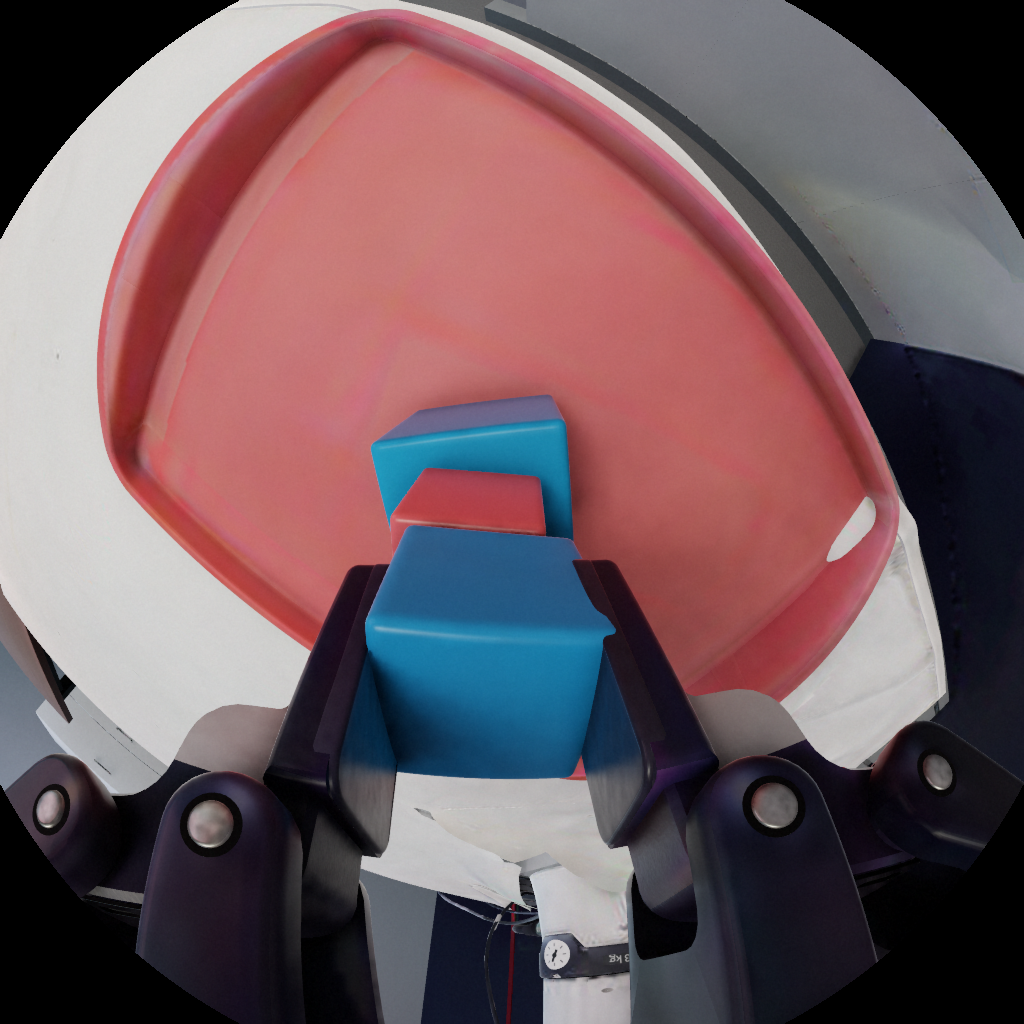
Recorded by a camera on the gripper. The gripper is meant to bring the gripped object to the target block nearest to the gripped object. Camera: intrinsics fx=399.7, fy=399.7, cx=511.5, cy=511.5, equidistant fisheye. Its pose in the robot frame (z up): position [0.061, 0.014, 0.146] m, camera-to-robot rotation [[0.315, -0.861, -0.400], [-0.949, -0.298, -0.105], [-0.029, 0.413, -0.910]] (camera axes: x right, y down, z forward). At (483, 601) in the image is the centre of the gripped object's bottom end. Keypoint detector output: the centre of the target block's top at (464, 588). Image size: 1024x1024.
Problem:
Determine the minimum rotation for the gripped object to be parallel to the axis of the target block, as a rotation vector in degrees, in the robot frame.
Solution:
[-4, -6, 0]
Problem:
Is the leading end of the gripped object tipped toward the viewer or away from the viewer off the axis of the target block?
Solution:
Away
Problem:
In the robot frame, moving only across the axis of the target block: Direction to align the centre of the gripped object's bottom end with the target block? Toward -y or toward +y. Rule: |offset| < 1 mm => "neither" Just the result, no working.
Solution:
+y
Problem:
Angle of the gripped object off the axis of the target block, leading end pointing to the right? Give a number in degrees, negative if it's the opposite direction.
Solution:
-5
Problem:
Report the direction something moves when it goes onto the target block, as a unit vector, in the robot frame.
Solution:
[0.00, 0.00, -1.00]
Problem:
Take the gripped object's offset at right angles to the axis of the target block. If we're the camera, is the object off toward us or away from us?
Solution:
toward us
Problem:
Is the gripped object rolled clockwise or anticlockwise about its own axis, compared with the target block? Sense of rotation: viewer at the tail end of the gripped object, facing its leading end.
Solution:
Clockwise
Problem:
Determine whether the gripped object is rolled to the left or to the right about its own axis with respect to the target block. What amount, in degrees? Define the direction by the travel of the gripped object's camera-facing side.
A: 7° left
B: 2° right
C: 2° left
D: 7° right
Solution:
B
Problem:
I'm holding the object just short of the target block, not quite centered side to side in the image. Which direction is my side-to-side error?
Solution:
Rightward.
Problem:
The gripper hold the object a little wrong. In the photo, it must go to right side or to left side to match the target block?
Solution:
Left side
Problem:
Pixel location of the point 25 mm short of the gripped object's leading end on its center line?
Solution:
(486, 699)
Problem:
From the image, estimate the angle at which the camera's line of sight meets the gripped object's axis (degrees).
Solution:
32°
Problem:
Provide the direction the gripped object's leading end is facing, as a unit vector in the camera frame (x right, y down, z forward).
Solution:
[-0.07, -0.33, 0.94]
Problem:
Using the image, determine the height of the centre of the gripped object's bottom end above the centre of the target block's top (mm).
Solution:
5 mm
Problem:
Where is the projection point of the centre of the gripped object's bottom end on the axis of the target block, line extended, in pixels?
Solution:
(461, 602)
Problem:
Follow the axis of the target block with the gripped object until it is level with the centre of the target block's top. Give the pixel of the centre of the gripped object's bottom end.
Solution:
(485, 587)
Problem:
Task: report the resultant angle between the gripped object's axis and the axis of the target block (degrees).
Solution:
8°
